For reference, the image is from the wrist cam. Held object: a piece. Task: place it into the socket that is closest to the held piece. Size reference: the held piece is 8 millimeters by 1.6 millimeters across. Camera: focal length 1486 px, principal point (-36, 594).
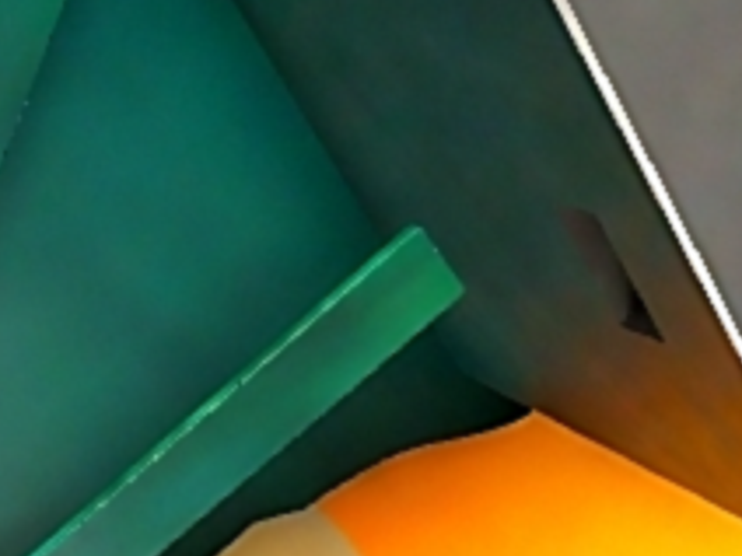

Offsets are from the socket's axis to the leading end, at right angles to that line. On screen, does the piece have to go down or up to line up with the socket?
Down

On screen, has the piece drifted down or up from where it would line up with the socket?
Up

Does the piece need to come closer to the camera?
Yes.

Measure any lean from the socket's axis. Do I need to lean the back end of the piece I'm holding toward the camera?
Yes.

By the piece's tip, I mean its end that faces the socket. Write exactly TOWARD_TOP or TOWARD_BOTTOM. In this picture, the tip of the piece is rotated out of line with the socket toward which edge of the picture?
TOWARD_TOP
